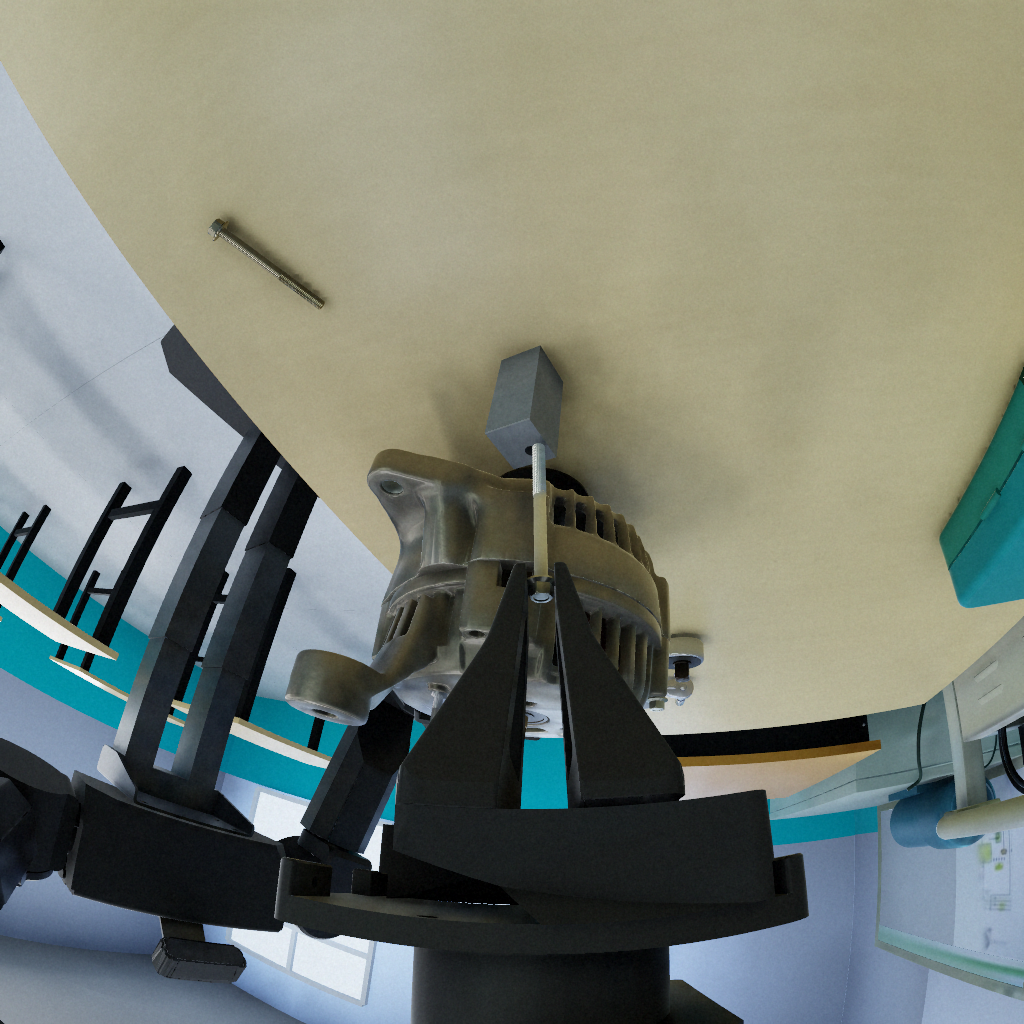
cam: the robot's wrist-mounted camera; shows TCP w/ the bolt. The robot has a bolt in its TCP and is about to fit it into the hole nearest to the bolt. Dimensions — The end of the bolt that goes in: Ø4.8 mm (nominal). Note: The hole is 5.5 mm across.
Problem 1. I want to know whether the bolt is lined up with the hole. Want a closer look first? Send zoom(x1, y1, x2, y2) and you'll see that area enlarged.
zoom(480, 380, 600, 500)
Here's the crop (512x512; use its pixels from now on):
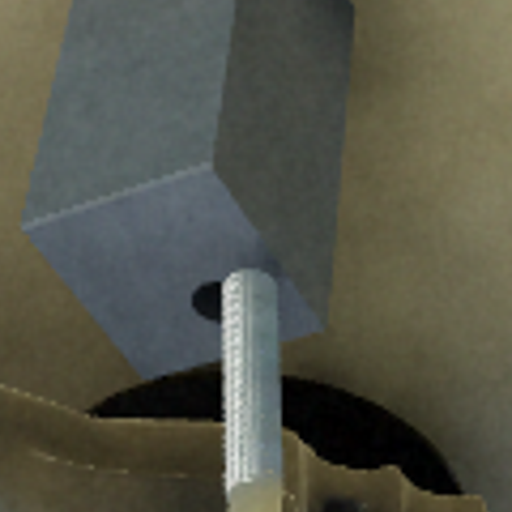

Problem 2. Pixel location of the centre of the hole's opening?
(221, 302)

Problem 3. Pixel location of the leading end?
(249, 282)

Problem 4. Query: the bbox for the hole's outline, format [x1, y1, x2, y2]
[191, 281, 251, 323]

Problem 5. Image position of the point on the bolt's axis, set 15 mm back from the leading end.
(252, 410)

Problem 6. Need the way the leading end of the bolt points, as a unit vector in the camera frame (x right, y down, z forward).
[0.02, -0.80, 0.60]

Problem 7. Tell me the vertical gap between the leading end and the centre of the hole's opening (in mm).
2

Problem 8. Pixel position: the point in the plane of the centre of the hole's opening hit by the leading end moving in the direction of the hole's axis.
(252, 264)

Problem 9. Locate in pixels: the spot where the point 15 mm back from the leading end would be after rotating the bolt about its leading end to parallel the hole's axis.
(233, 410)

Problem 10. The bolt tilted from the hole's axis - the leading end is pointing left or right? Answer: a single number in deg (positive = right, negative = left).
-6

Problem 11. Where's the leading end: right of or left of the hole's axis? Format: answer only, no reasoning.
Right

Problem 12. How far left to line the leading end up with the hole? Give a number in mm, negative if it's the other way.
+2

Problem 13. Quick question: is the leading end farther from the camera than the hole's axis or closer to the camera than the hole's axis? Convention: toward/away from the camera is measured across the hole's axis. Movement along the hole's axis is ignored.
Closer
